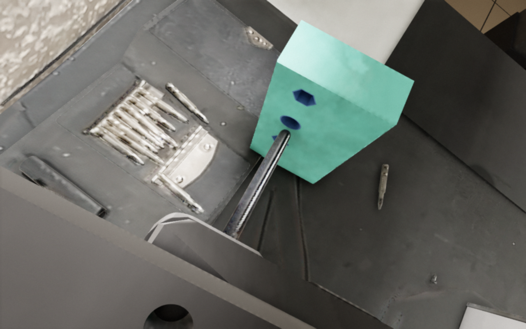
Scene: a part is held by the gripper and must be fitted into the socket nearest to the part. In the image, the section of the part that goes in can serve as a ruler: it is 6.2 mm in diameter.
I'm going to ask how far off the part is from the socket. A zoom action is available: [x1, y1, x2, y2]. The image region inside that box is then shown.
[230, 110, 330, 210]
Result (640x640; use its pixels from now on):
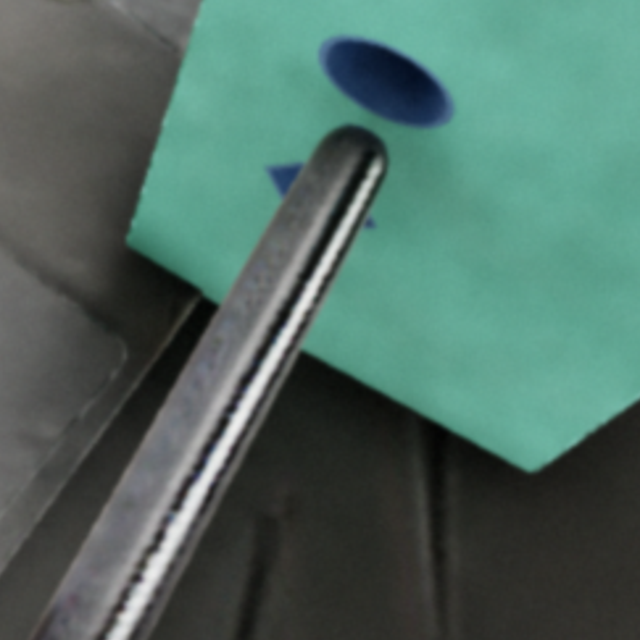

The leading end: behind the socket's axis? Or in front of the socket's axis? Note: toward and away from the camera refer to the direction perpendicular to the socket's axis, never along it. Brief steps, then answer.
Leading end at x=368, y=131, socket at x=385, y=82
Gap along the axis ≈ 1.8 mm
Pushed straight in, it lands at x=379, y=110
Its miss has a component of 26.8 px away from the viewer
Scale that way ≈ 6.48 px/mm
Offset = 26.8 / 6.48 = 4.1 mm
So: behind

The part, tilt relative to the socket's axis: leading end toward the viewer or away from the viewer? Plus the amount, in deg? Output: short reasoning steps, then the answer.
If it were straight, the part would be seen about 65° from end-on
It's seen about 68° from end-on
Its tail end leans 68 - 65 = 3° away from the viewer, so its leading end points toward the viewer
So: toward, 3°

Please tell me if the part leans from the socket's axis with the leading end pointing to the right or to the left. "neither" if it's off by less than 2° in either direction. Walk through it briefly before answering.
Leading end at x=368, y=131
30 mm back along its center line: x=165, y=500
If it were straight, that would be at x=169, y=497
The difference has a component of 2.5 px to the left
At about 15.16 px/mm, that's 2.5 / 15.16 = 0.2 mm
Its tail end leans asin(0.2 / 30) = 0° that way
So: neither

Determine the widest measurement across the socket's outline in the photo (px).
134 px

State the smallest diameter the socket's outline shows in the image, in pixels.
62 px

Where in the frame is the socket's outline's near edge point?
x=400, y=54

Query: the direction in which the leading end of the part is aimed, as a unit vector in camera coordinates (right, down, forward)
[0.47, -0.85, 0.25]
